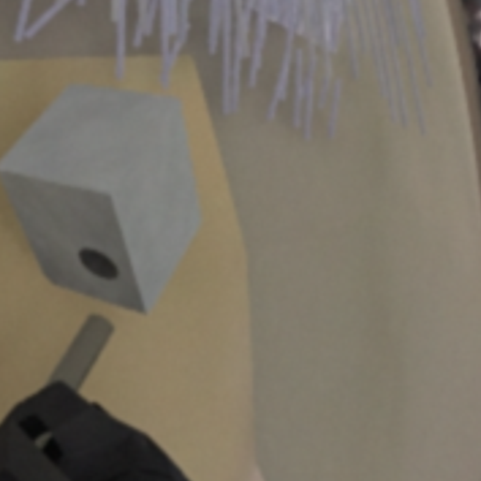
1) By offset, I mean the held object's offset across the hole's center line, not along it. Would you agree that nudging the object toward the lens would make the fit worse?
No

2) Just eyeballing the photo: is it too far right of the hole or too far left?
It's too far right.

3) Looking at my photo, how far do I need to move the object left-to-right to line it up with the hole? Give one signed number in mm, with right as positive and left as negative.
-9.3 mm
